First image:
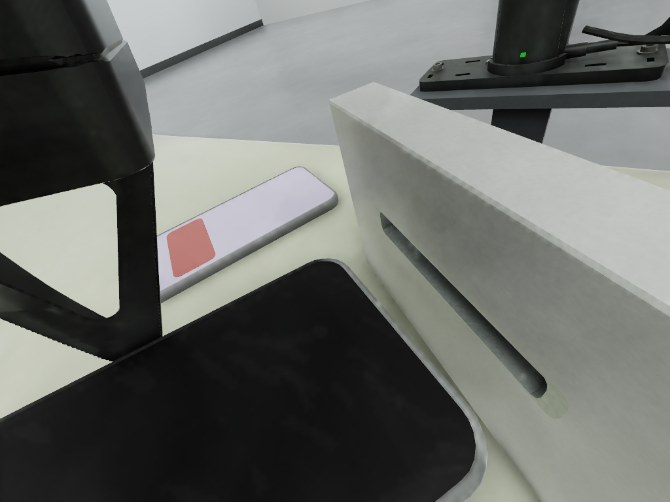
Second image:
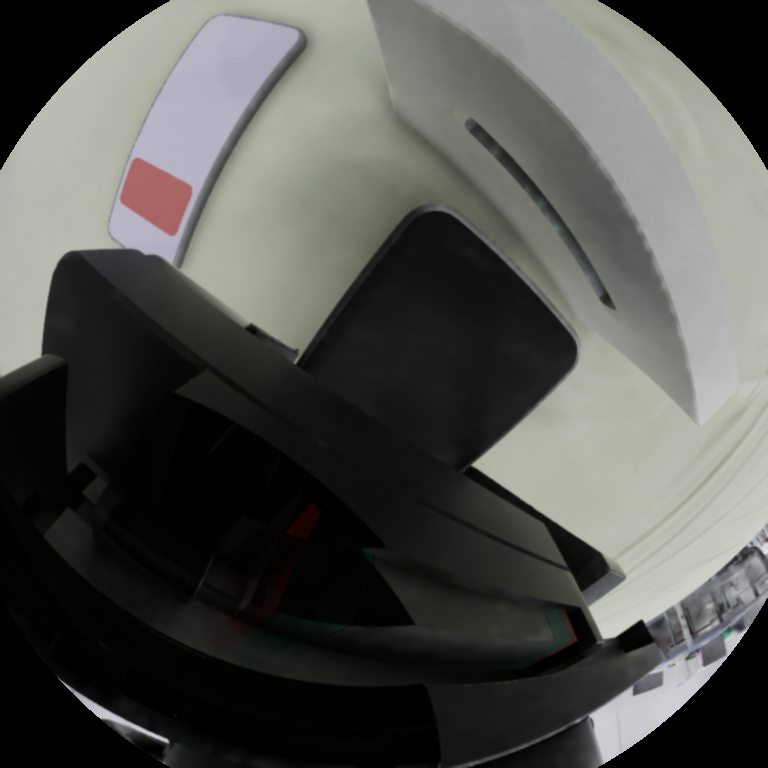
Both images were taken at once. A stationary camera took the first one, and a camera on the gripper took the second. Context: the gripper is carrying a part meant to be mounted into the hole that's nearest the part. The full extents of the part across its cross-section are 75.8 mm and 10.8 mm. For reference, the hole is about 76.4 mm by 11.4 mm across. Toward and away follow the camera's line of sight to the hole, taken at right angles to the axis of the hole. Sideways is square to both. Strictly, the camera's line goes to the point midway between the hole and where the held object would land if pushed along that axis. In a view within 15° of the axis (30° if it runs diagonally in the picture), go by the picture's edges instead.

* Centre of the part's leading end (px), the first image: (397, 327)
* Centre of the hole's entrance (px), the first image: (438, 281)
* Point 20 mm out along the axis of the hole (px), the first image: (383, 309)
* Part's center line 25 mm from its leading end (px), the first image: (322, 373)
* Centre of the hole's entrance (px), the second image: (552, 216)
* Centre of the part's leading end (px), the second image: (523, 272)
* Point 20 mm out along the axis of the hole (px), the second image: (507, 254)
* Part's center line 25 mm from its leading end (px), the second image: (471, 329)
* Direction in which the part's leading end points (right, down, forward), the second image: [0.61, -0.69, -0.40]
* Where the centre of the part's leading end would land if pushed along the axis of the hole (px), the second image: (566, 235)
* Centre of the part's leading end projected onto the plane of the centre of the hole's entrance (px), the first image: (453, 298)
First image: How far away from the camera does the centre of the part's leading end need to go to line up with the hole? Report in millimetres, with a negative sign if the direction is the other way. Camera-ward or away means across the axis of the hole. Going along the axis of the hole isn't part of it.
3.9
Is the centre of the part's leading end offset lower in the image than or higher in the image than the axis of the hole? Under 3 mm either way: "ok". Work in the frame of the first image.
Lower
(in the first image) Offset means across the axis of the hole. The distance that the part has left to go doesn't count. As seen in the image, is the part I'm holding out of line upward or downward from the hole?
downward
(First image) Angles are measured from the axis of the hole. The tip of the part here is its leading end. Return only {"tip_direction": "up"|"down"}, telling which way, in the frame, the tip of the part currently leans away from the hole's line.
{"tip_direction": "up"}
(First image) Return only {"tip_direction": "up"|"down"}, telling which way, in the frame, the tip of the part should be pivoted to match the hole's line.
{"tip_direction": "down"}
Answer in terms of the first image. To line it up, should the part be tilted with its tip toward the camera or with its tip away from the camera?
Tilt it 6.0° with its tip toward the camera.
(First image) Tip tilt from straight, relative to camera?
6.0° away from the camera.
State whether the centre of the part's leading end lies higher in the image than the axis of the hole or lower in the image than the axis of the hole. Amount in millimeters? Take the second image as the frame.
7.2 mm lower
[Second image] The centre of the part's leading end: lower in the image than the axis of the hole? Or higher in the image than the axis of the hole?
Lower
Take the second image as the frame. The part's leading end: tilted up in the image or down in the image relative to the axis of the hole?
Up
